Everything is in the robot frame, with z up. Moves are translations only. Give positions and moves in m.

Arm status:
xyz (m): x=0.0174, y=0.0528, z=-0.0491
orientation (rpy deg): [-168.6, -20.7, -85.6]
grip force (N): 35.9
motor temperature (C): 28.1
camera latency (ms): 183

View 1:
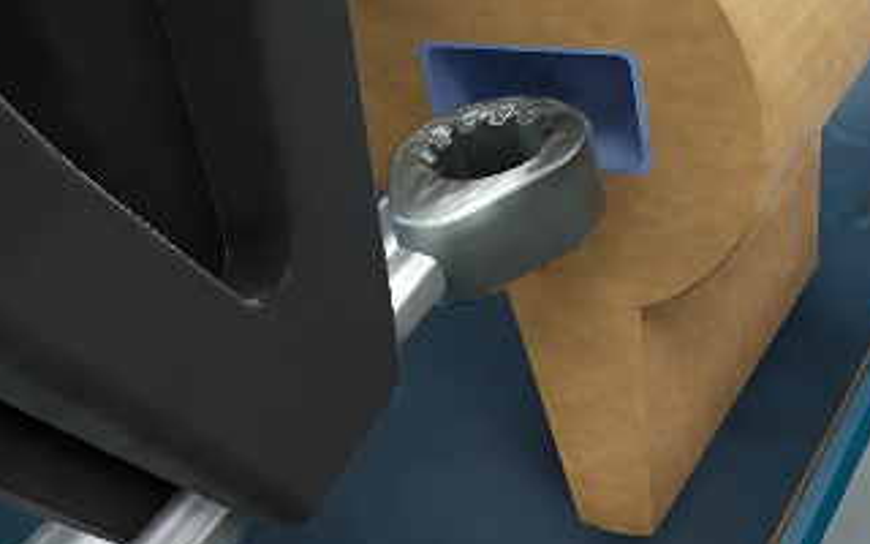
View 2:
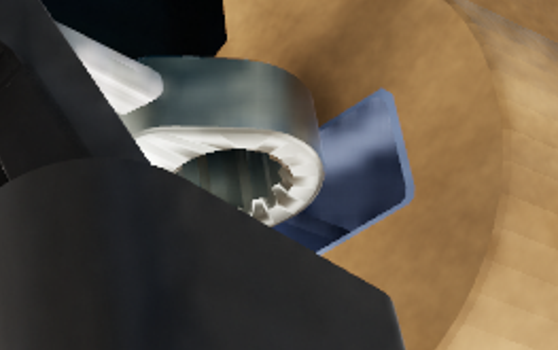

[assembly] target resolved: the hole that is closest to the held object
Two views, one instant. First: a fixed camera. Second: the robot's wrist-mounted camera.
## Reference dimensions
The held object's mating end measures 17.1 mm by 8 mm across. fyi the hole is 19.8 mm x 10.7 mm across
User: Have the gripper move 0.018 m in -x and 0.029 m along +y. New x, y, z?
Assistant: x=-0.0006, y=0.0818, z=-0.0491
